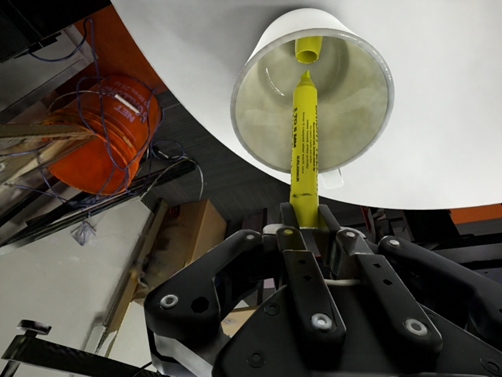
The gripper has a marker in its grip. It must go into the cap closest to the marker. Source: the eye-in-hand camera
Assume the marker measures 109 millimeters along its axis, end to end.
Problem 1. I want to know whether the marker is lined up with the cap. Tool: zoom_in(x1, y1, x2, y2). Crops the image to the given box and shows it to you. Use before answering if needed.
zoom_in(250, 20, 350, 120)
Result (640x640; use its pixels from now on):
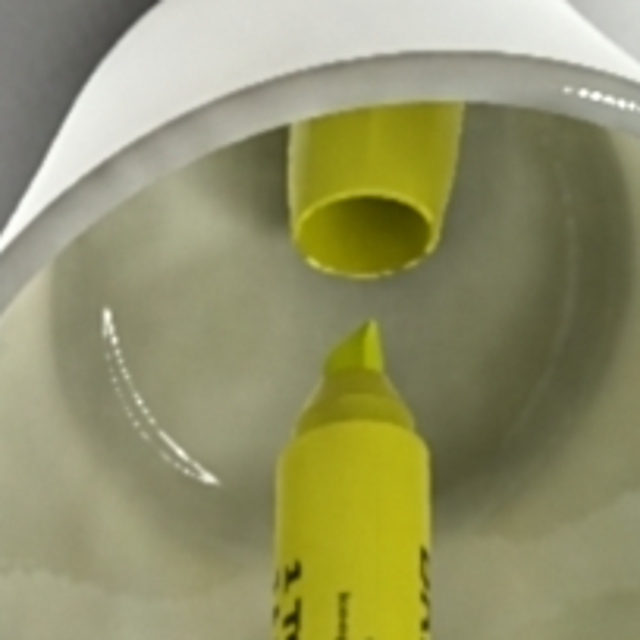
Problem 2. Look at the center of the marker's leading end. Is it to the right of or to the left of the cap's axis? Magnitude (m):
right, 0.0002 m
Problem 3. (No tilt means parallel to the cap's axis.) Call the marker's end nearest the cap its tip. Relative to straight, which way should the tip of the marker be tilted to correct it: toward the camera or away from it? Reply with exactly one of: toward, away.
toward
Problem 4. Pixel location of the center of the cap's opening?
(364, 236)
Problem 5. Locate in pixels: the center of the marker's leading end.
(357, 327)
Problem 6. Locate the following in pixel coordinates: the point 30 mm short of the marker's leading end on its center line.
(355, 582)
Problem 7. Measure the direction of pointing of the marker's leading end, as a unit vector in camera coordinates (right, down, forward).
[0.05, -0.98, 0.18]
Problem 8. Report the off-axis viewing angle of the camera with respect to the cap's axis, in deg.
58°
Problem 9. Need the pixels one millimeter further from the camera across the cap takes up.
5.4
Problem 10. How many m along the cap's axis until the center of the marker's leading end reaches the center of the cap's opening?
0.0118 m
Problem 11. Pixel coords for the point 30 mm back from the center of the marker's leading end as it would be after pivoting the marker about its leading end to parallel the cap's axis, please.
(332, 592)
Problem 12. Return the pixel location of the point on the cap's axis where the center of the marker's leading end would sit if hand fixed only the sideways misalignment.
(354, 337)
